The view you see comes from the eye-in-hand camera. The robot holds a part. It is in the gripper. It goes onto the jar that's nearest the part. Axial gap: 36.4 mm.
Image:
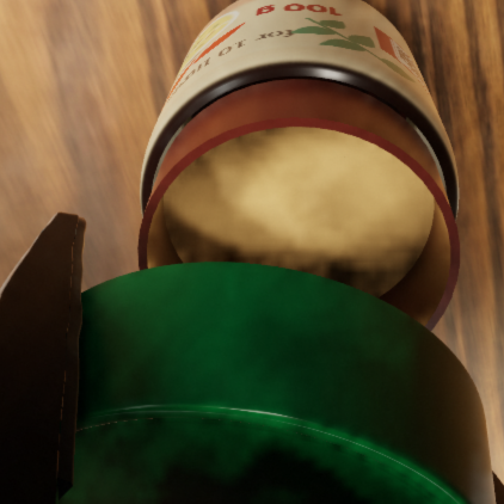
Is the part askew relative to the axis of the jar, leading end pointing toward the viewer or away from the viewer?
toward

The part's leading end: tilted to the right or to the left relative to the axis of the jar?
right

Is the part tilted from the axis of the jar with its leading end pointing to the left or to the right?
right

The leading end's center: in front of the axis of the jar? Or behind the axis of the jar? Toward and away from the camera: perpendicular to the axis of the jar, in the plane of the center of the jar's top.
behind

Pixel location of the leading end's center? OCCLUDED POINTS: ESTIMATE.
[246, 430]

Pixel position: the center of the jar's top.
[296, 265]

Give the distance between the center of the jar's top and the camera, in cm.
14.6 cm

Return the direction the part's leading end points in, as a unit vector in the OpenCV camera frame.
[0.11, -0.59, 0.80]

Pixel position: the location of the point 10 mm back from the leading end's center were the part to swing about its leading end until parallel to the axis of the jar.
[241, 485]

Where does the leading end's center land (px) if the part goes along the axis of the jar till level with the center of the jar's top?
[258, 283]
